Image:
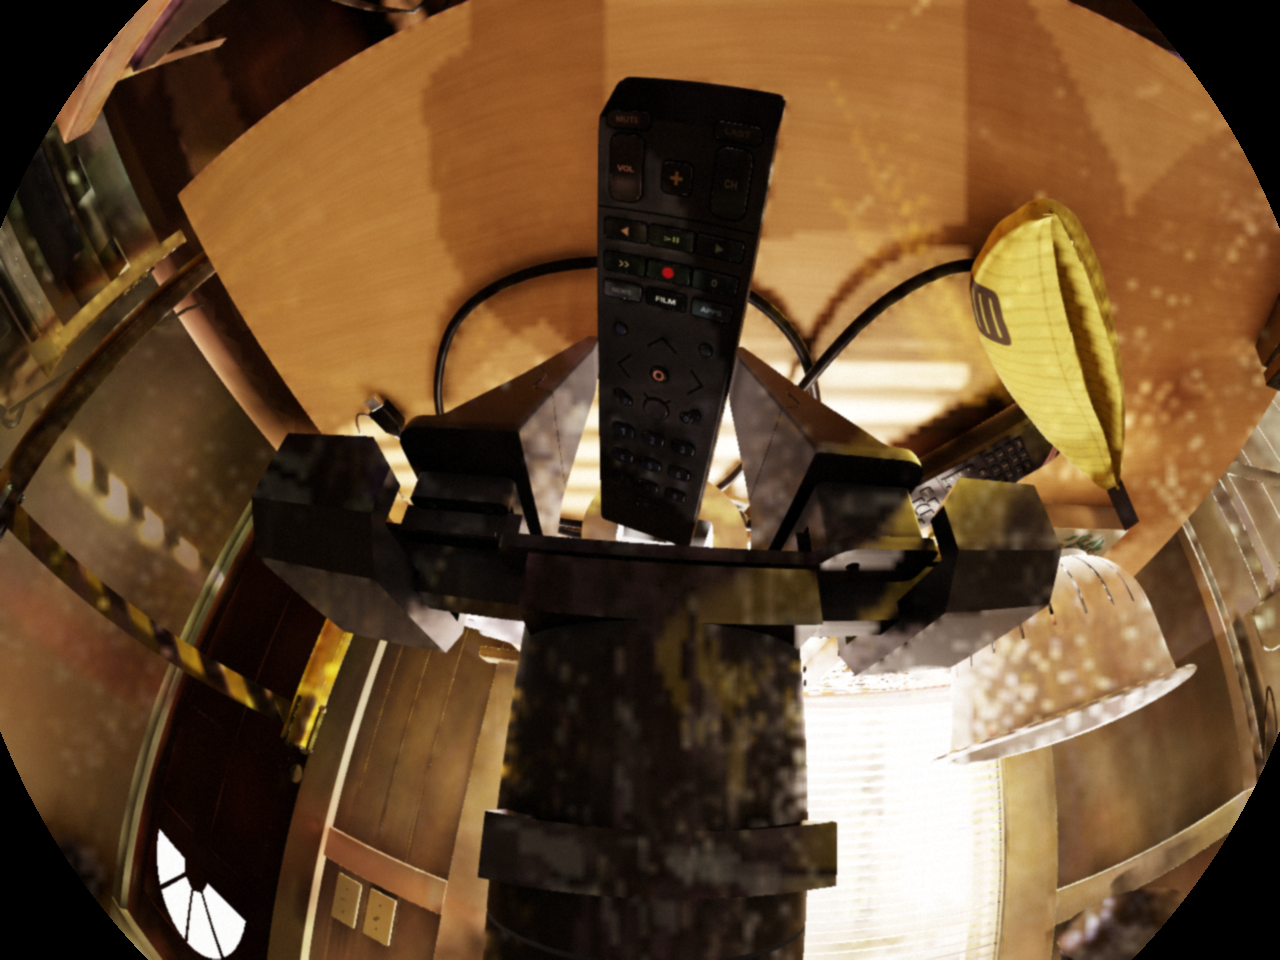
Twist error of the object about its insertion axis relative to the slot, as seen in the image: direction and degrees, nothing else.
clockwise 12°
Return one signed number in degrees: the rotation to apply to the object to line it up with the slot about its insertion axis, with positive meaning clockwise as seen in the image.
-12
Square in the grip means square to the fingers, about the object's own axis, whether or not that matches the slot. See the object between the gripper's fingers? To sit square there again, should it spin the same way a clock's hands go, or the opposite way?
It should spin the opposite way to a clock's hands, by 18°.
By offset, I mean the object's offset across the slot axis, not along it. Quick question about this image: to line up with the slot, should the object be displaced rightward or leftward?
It should be displaced rightward.
